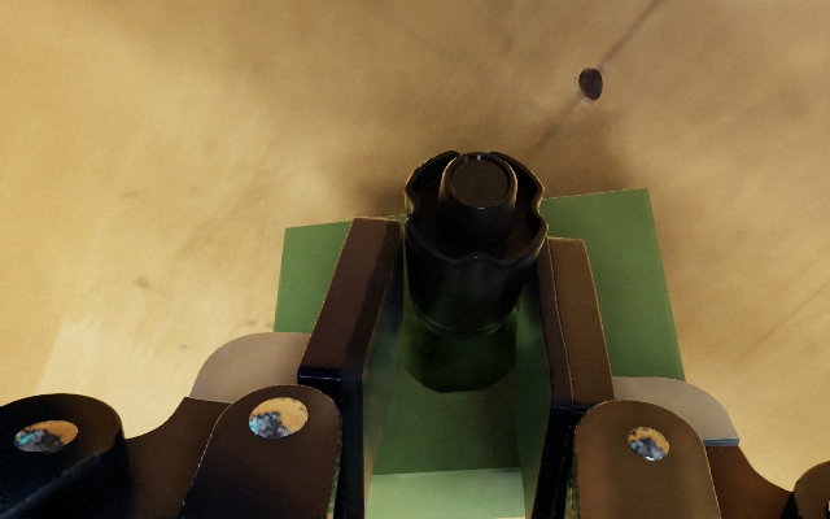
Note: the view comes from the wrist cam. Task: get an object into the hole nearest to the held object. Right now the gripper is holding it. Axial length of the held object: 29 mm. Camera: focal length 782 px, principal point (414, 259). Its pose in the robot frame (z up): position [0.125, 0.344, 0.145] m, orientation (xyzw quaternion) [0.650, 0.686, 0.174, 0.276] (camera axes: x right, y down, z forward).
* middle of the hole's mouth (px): (460, 335)
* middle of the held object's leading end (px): (460, 294)
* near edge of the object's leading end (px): (474, 341)
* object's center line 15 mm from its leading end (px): (469, 241)
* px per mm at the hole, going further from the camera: 5.4
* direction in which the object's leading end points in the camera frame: [-0.03, 0.52, 0.85]
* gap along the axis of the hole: 13.6 mm
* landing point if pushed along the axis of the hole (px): (473, 335)

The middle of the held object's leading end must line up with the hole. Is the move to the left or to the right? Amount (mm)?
2.0 mm left

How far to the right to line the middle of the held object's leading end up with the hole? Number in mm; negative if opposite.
-2.0

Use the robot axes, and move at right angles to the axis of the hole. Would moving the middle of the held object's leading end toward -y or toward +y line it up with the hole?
-y

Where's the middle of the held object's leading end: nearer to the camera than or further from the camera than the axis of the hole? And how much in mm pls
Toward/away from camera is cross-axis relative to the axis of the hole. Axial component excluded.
0.7 mm nearer

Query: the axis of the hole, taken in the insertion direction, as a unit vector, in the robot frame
[0.92, 0.14, -0.36]

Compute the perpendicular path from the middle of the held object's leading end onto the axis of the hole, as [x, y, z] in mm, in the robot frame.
[0.3, -2.1, 0.0]

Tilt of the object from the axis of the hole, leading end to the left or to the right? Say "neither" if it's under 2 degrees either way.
left

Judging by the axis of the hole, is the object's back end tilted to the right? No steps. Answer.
yes

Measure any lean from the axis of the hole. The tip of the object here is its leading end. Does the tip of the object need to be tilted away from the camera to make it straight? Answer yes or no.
no

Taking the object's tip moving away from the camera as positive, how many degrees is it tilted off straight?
4°
